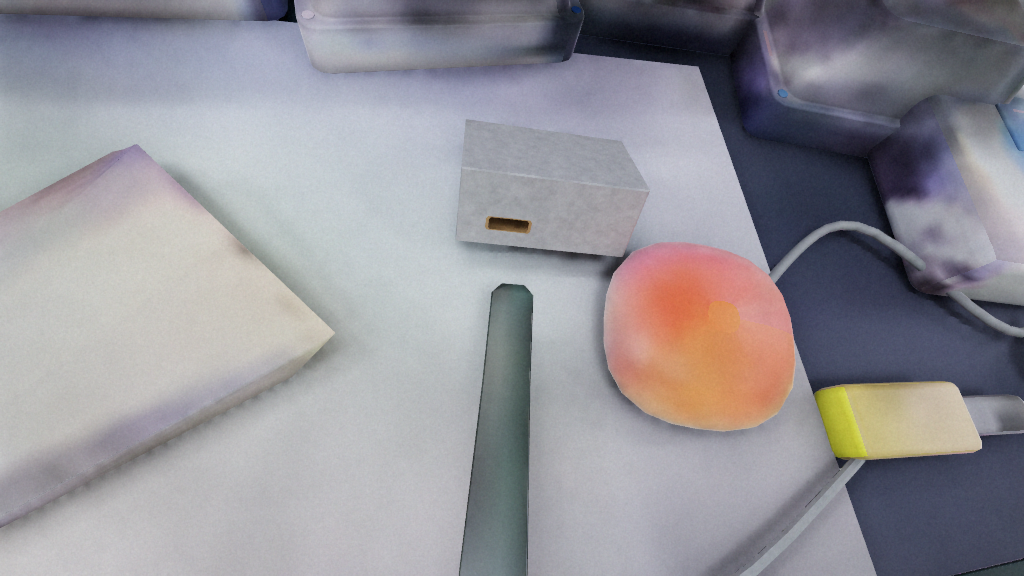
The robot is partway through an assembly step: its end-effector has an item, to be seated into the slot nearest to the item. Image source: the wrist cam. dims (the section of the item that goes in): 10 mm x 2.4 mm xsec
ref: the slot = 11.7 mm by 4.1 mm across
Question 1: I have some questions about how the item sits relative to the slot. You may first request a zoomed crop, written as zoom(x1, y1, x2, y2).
zoom(420, 190, 660, 430)
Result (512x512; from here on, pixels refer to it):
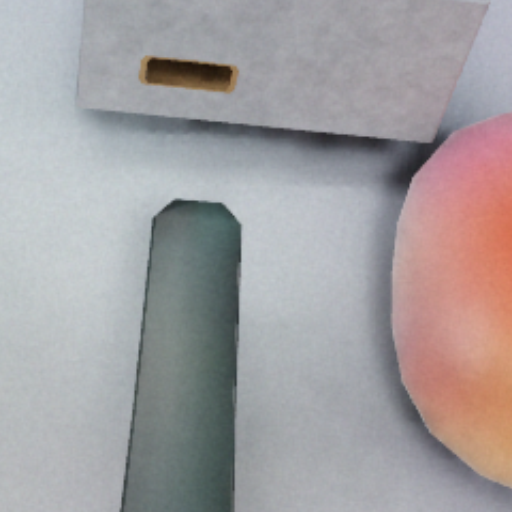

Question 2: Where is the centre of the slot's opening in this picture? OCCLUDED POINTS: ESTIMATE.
(188, 74)

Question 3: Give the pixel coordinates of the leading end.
(198, 206)

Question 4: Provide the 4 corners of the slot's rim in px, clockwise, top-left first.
(148, 57), (233, 66), (228, 91), (144, 82)

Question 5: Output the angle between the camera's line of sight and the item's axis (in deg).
53.4 degrees

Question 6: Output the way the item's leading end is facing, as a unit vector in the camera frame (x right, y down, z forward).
[0.06, -0.80, 0.59]

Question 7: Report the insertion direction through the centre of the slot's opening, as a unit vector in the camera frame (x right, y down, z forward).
[-0.05, -0.66, 0.75]

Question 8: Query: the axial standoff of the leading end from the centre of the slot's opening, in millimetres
27 mm

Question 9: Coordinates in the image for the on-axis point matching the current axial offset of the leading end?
(198, 207)

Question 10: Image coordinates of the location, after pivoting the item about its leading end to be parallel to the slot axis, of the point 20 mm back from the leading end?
(208, 341)

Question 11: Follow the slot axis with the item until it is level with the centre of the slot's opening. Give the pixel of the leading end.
(188, 72)

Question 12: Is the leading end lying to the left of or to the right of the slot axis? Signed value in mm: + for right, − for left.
0

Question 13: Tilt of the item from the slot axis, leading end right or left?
right

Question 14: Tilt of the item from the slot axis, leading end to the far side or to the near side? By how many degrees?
near side, 11.5 degrees

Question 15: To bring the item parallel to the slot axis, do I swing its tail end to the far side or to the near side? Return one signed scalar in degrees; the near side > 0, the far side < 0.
11.5

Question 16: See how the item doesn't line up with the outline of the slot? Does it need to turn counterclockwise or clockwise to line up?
clockwise
